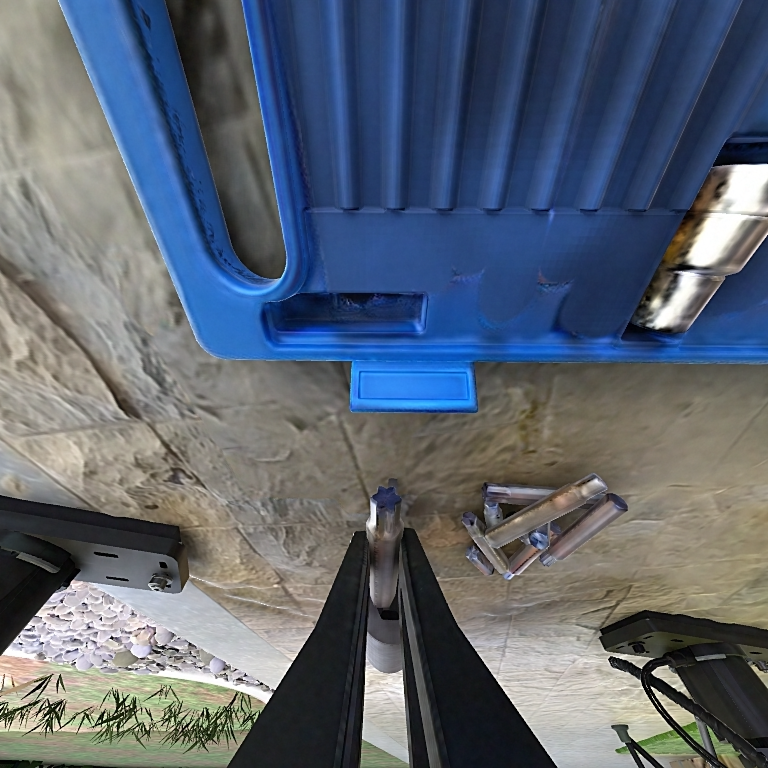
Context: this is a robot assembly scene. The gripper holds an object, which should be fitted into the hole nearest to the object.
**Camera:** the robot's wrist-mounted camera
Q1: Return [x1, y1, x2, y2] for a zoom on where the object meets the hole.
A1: [300, 520, 420, 640]
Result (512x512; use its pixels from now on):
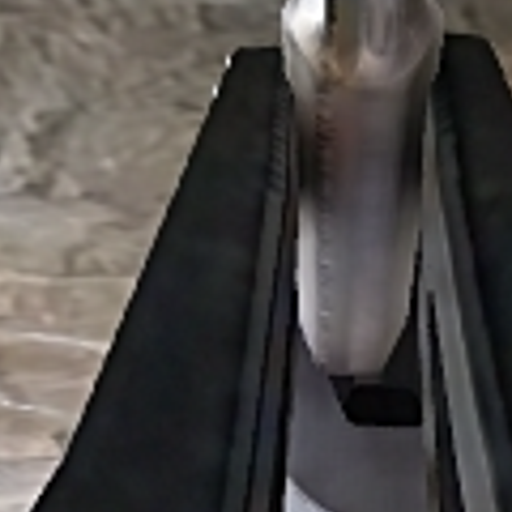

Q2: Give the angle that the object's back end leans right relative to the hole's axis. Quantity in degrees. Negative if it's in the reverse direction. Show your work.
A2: Leading end at [351, 316]
50 mm back along its center line: [360, 87]
If it were straight, that would be at [352, 45]
The difference has a component of 9.9 px right
At about 13.5 px/mm, that's 9.9 / 13.5 = 0.7 mm
Its back end leans asin(0.7 / 50) = 1° that way, so its leading end points left
Final answer: 1

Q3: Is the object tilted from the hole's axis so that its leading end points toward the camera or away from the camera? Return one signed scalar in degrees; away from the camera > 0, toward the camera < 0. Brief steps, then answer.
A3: If it were straight, the object would be seen about 19° from end-on
It's seen about 15° from end-on
Its back end leans 19 - 15 = 4° toward the camera, so its leading end points away from the camera
Final answer: 4

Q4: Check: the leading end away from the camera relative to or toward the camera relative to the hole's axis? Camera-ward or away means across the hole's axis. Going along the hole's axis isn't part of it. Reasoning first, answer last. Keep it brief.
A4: Leading end at [351, 316], hole at [386, 347]
Gap along the axis ≈ 1.3 mm
Pushed straight in, it lands at [351, 321]
Its miss has a component of 23.7 px away from the camera
Scale that way ≈ 12.2 px/mm
Offset = 23.7 / 12.2 = 1.9 mm
Final answer: Away

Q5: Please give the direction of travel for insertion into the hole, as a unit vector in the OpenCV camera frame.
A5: [0.00, 0.83, 0.55]

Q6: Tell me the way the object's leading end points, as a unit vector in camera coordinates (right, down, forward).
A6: [-0.02, 0.80, 0.60]
